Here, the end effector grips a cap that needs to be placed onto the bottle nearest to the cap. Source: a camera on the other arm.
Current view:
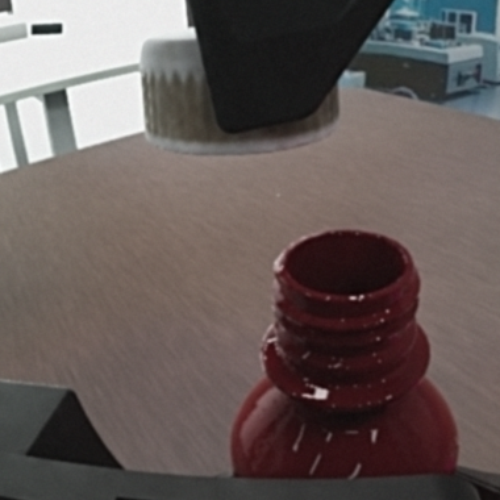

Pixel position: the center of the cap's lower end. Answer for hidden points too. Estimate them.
(242, 126)
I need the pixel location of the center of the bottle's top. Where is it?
(346, 260)
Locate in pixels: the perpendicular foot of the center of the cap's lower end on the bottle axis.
(344, 120)
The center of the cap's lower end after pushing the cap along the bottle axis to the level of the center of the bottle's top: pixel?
(255, 265)
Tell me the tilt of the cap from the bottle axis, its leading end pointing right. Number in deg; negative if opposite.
-2
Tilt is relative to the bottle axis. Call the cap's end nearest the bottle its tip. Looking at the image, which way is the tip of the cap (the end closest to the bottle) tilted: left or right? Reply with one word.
left
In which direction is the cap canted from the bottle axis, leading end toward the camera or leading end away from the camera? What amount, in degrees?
Toward, 1°
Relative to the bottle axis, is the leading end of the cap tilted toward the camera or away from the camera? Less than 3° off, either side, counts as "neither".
neither
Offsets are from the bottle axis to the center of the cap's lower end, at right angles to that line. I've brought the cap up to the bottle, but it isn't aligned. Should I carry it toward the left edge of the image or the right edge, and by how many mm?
The right edge, 16.1 mm
